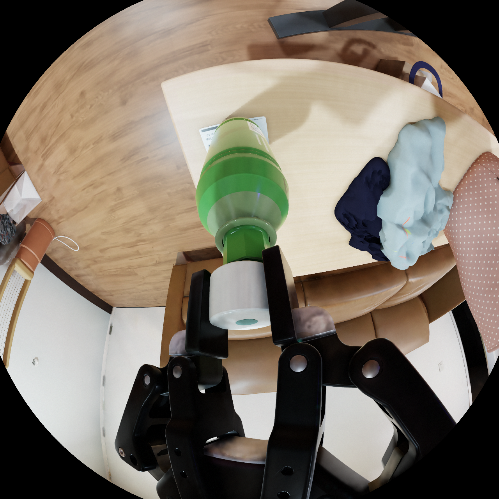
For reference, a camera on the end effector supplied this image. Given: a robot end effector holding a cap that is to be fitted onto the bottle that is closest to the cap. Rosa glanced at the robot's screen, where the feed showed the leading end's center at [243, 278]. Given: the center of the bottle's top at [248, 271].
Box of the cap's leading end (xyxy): [209, 259, 275, 292]
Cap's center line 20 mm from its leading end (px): [246, 320]
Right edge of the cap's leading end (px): [275, 275]
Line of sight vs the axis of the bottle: 57°
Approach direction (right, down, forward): [-0.07, -0.77, 0.63]
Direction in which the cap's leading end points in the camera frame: [-0.09, -0.79, 0.61]
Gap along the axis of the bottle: 5.0 mm
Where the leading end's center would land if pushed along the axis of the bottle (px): [242, 269]
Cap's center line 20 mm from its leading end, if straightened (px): [245, 320]
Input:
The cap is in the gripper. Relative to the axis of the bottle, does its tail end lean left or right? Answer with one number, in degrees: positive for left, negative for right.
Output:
-1
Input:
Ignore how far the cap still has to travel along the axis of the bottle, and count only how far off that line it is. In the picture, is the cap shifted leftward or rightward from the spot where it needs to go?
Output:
It's shifted leftward.
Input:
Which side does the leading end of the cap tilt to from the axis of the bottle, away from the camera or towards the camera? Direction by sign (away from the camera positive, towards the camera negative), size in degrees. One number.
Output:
-2
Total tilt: 2°
